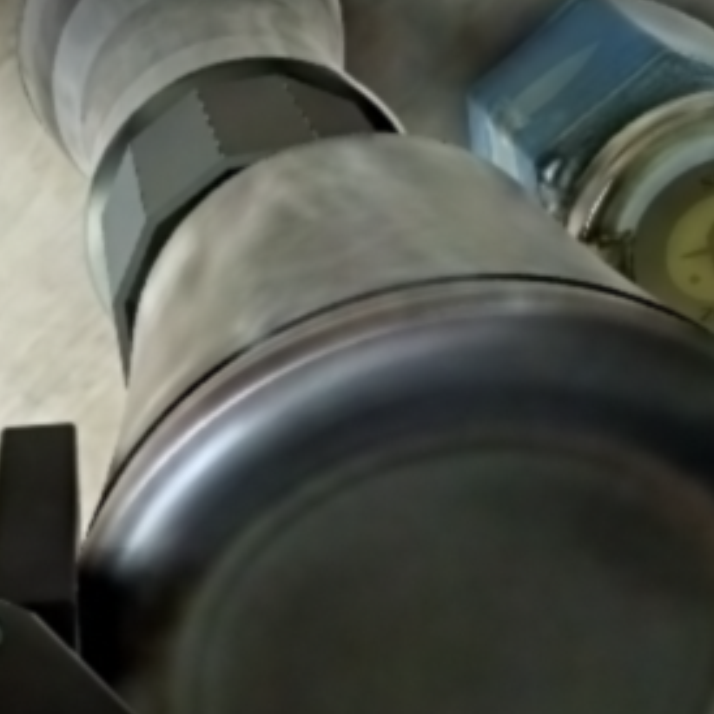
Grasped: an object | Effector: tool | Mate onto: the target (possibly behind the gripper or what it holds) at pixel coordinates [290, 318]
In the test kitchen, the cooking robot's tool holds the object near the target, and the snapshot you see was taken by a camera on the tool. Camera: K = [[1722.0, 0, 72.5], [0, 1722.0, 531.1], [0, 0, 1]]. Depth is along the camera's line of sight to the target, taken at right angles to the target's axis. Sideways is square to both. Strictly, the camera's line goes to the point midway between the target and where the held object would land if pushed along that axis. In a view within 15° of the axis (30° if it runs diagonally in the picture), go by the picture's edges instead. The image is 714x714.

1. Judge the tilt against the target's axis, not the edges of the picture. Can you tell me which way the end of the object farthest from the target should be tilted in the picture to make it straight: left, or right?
Right

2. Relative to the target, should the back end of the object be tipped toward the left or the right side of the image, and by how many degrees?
Toward the right side, 3 degrees

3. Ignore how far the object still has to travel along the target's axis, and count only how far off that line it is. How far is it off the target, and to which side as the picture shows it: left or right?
5.4 mm to the right

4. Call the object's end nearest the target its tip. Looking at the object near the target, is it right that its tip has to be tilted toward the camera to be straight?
No

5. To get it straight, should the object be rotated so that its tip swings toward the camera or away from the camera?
Away from the camera

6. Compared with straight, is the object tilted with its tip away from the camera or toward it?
It's tilted with its tip toward the camera.

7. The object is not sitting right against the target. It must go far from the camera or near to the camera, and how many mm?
Far from the camera, by 1.7 mm.

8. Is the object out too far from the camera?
No
